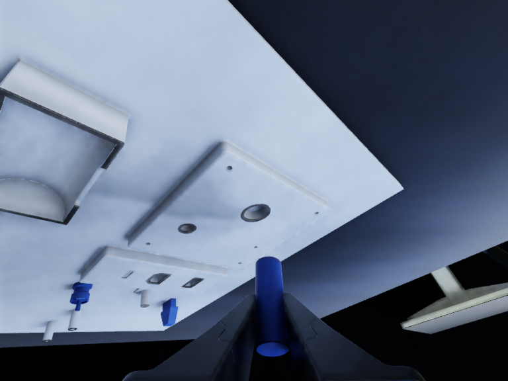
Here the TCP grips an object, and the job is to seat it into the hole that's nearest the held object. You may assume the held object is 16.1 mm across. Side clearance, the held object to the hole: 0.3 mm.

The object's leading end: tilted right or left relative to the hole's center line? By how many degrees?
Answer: Right, 9 deg
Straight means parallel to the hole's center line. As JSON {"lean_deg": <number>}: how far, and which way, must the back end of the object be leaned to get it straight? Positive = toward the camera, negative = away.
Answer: {"lean_deg": -17}
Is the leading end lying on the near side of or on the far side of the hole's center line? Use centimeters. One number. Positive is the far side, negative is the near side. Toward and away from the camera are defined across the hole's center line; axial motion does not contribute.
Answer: 0.21
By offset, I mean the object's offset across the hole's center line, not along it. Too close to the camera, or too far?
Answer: Too far.
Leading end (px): (268, 264)
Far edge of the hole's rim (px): (257, 219)
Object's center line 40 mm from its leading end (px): (271, 329)
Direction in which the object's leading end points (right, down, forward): [0.00, -0.58, 0.81]
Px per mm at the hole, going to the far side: 0.8
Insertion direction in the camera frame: [-0.21, -0.76, 0.62]
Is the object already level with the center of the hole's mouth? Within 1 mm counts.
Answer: No
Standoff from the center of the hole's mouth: 3.77 cm
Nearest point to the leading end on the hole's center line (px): (268, 262)
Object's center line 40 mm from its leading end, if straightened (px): (286, 334)
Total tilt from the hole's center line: 19 deg
